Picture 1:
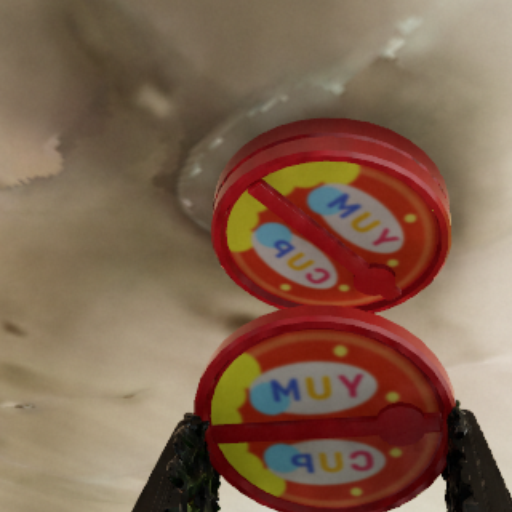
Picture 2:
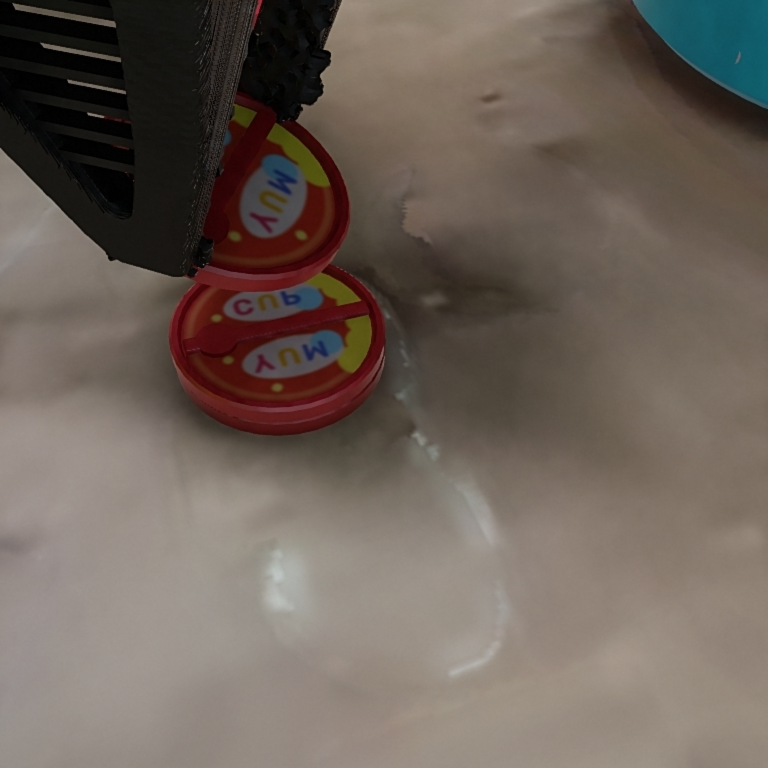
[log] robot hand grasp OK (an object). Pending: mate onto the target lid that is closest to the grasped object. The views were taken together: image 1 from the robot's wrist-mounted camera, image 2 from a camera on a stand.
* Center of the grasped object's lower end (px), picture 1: [325, 416]
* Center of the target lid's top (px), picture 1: [330, 247]
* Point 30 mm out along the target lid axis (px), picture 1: [324, 368]
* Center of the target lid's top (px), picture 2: [278, 324]
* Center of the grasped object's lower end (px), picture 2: [226, 188]
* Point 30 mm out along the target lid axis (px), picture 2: [272, 221]
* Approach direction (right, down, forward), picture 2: [-0.07, 0.63, 0.78]
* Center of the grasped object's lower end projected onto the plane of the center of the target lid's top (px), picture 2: [241, 312]
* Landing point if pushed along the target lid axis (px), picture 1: [331, 277]
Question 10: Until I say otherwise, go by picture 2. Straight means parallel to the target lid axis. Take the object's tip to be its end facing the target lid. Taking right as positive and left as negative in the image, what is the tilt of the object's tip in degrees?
-19°
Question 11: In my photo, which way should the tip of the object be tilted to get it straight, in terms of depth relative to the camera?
Toward the camera
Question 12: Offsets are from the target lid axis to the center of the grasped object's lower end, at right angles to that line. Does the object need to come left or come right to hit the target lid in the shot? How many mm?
Right, 8 mm
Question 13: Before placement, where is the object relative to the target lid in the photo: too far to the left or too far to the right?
It's too far to the left.
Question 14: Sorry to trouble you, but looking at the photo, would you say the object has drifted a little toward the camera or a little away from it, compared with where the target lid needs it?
away
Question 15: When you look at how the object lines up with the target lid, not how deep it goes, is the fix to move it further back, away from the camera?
No
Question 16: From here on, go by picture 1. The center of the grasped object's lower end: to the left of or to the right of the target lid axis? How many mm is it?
0 mm
